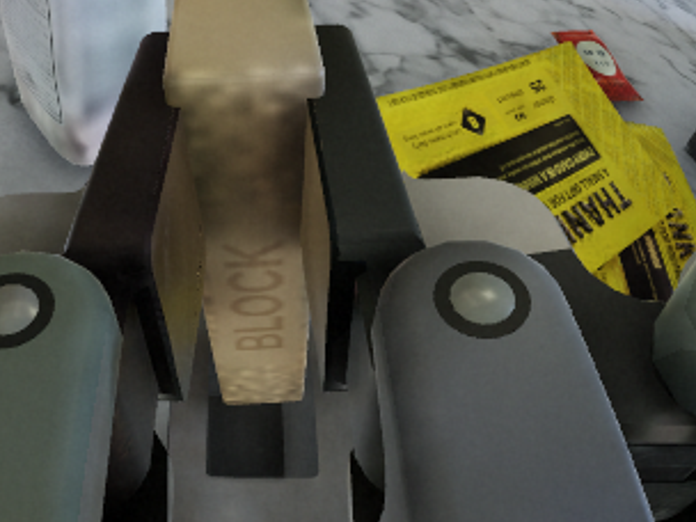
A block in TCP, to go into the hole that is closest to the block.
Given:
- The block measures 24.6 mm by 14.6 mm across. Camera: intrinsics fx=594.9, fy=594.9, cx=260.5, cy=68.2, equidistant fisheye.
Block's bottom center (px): (260, 347)
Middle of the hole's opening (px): (261, 403)
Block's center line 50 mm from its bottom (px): (249, 174)
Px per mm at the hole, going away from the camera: 4.7
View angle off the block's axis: 26.9°
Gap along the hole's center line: 3.5 mm
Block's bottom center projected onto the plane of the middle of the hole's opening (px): (257, 355)
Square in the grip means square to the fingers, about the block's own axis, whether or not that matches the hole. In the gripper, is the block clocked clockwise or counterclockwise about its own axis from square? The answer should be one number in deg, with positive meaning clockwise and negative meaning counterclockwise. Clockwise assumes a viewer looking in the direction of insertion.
-1.6
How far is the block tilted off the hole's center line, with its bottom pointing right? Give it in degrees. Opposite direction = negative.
8.8
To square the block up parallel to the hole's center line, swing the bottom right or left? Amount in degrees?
Left, 8.8°
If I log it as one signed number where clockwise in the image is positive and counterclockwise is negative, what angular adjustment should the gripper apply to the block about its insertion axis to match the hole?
1.7°
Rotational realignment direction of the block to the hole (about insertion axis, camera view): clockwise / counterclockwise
clockwise
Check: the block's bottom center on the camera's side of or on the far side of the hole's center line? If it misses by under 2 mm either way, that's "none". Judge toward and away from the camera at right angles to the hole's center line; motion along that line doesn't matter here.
Far side
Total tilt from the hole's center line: 8.9°
